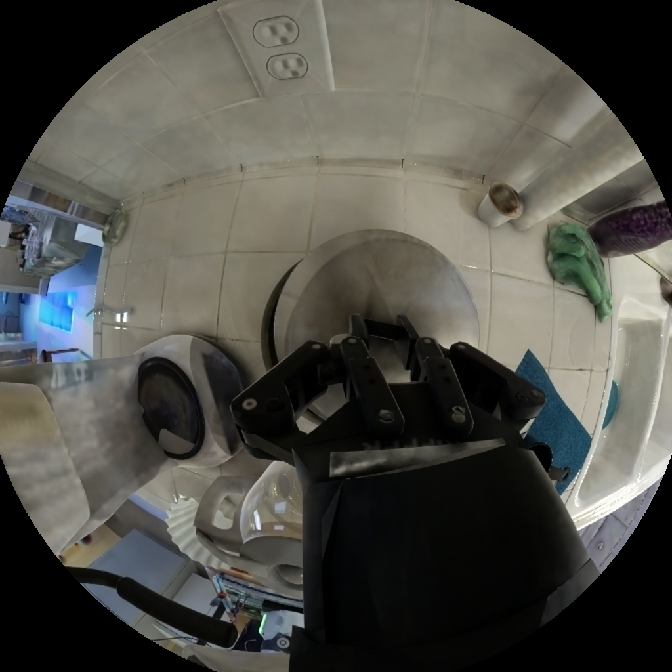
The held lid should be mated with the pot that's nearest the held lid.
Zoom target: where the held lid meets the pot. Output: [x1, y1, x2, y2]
[190, 130, 570, 510]
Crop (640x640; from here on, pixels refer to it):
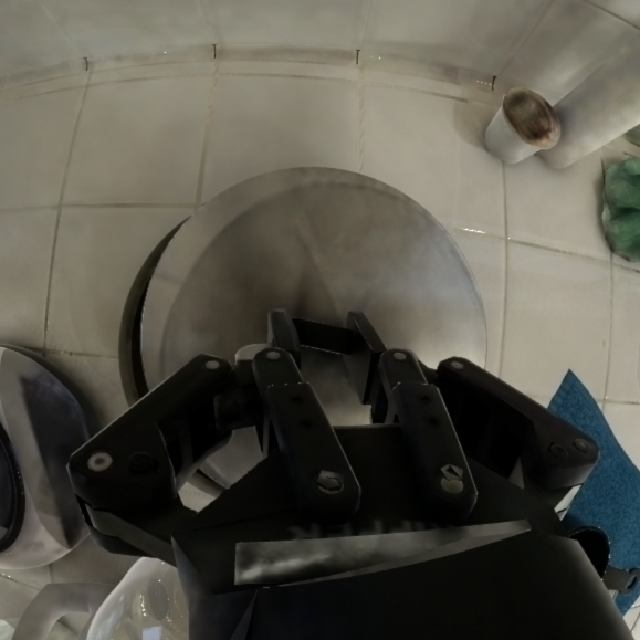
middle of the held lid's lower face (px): (316, 339)
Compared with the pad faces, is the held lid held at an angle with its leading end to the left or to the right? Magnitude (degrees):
6.9° right
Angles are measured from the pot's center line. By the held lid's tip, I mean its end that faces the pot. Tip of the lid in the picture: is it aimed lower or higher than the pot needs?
lower
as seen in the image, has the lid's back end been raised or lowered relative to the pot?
it's been raised.
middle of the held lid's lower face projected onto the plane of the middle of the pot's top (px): (315, 338)
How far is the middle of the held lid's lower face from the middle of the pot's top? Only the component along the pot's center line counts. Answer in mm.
Can't tell exactly when looking along the axis: about 3 to 25 mm. A look from the side would settle it.
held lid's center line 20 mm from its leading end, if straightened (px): (319, 339)
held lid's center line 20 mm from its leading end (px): (319, 338)
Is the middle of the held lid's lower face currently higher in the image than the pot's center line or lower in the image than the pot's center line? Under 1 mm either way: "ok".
higher
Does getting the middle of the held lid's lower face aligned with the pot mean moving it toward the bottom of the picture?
yes
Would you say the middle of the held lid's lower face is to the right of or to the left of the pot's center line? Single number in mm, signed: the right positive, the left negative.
20.5
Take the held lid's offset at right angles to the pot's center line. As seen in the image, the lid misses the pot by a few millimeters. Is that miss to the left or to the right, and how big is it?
To the right, 20.5 mm
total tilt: 1.9°
